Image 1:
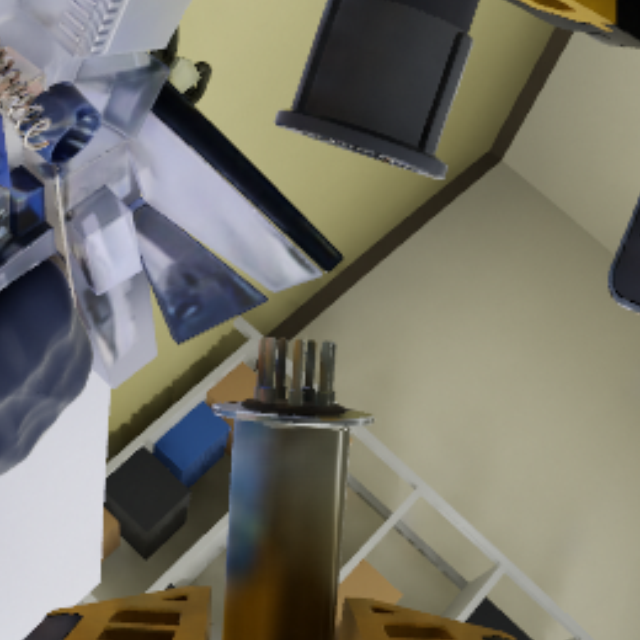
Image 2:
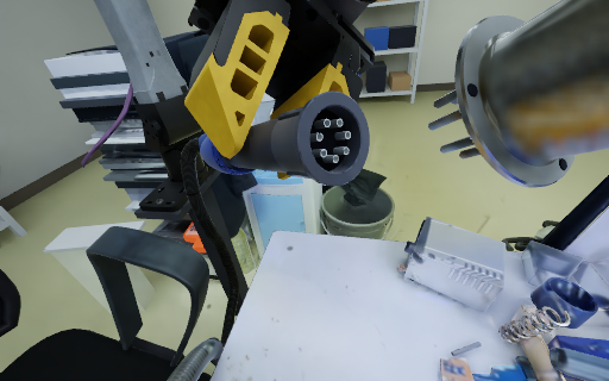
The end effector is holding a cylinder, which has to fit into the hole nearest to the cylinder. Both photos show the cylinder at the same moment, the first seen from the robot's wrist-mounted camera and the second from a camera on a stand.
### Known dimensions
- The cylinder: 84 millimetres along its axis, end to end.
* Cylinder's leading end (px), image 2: [451, 128]

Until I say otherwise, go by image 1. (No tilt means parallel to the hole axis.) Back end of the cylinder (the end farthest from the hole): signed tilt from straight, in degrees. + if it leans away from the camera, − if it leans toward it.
-12°
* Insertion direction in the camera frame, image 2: [-0.55, -0.11, 0.83]
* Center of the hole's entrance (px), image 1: [359, 151]
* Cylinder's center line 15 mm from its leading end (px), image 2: [535, 94]

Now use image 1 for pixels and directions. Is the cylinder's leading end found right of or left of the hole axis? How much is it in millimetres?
1 mm right

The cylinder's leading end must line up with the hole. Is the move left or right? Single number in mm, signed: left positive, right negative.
+1
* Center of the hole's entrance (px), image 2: [337, 139]
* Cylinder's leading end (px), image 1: [298, 338]
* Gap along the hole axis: 34 mm

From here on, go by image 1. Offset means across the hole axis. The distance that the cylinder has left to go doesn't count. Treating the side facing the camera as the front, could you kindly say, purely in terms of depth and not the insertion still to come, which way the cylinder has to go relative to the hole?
Toward the front

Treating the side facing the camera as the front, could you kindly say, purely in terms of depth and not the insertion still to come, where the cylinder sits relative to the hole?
Behind it
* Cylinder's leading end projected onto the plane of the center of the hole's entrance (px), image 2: [342, 138]
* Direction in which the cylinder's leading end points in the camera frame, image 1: [0.07, -0.99, -0.14]
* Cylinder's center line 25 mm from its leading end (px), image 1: [288, 478]
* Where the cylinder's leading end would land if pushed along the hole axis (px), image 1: [361, 152]

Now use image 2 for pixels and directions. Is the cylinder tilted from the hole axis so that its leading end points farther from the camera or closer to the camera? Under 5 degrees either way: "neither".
Farther

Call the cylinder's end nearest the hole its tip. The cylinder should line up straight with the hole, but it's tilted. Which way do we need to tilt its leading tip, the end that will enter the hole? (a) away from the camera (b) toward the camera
b

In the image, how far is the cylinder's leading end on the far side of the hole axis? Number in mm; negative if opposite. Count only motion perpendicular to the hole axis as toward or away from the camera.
+2

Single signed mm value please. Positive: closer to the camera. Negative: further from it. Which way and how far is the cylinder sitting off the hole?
-2
